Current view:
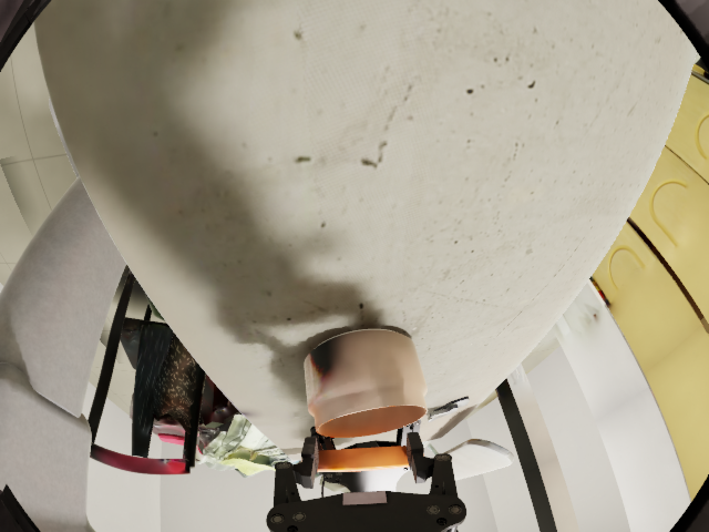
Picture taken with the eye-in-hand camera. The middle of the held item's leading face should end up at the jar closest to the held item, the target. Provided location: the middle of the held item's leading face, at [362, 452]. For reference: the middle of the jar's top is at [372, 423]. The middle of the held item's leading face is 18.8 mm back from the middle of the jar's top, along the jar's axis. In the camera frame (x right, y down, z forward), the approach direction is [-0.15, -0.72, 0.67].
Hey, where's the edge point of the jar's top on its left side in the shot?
[316, 432]
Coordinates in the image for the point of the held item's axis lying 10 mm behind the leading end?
[363, 465]
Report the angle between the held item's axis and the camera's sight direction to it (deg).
86°
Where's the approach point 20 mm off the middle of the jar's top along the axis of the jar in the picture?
[377, 449]
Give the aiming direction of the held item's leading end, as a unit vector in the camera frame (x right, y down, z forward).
[-0.05, -0.79, 0.61]
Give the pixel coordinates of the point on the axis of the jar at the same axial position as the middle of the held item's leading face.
[377, 447]
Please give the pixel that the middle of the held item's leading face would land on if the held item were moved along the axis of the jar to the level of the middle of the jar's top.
[358, 429]
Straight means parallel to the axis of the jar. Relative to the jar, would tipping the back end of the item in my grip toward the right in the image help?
Yes
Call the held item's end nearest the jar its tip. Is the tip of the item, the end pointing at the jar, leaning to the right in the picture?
Yes
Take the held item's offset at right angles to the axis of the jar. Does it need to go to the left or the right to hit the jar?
right
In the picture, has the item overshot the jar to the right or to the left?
It has overshot to the left.
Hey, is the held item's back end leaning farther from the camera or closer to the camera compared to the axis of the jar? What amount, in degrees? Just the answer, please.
Farther, 5°
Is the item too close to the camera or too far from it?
Too far
